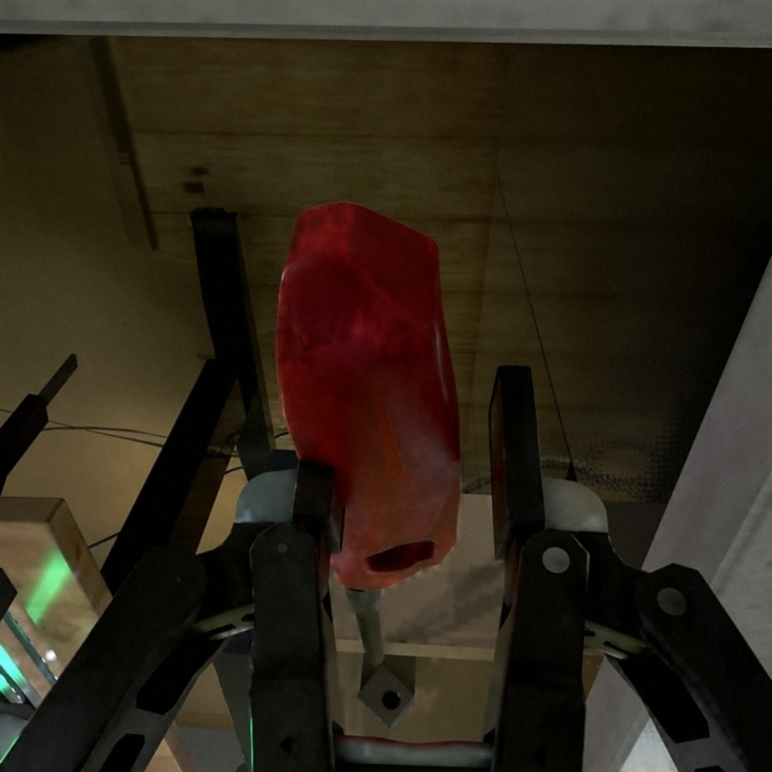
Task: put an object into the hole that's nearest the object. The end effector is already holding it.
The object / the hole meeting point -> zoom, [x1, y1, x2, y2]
[350, 620, 470, 740]
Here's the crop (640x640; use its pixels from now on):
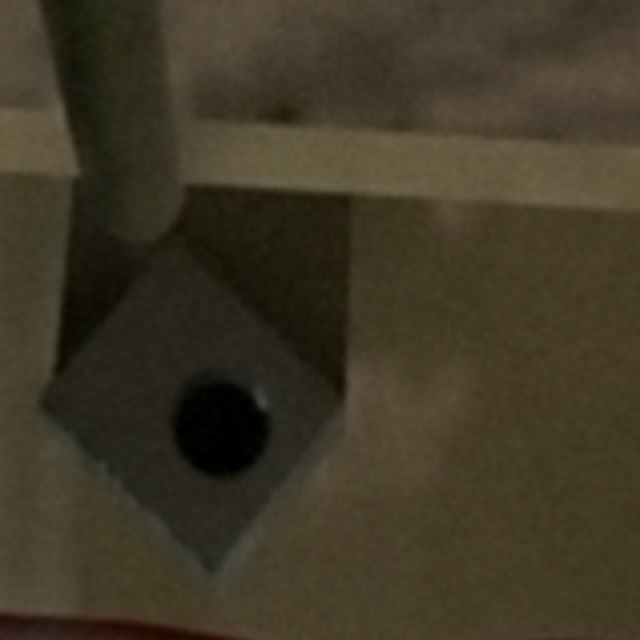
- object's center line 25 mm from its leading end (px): (126, 132)
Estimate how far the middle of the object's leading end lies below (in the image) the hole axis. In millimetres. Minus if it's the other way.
1
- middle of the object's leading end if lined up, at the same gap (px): (186, 181)
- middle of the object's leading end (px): (134, 189)
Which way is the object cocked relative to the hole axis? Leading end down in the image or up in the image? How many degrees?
0.0 degrees
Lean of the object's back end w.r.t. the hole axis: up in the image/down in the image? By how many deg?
0.0 degrees
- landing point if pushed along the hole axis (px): (182, 427)
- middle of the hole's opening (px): (219, 421)
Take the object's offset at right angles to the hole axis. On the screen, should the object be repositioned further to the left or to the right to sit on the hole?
It should be repositioned further to the right.
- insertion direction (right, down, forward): [0.03, 0.58, 0.82]
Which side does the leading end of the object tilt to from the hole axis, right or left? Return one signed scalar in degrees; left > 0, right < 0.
0.7
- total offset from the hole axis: 5 mm
